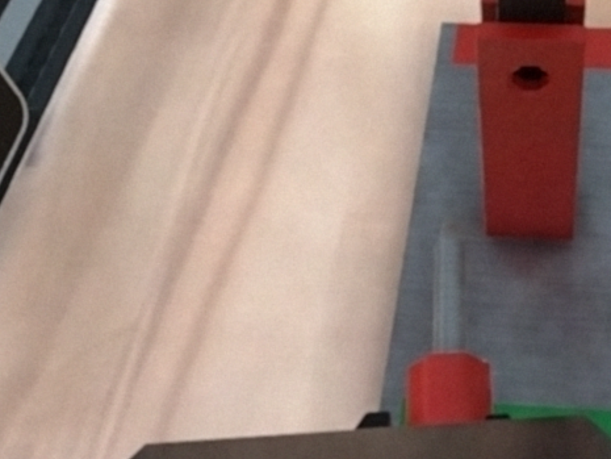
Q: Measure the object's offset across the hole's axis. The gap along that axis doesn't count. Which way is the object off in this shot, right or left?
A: It's off to the left.
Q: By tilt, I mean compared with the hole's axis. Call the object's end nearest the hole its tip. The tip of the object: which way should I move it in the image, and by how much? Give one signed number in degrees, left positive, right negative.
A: -6°
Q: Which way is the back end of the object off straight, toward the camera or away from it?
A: Toward the camera, by 4°.
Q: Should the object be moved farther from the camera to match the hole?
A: No
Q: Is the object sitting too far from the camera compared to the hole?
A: Yes
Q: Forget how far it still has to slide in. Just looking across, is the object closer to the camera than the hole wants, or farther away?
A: farther away
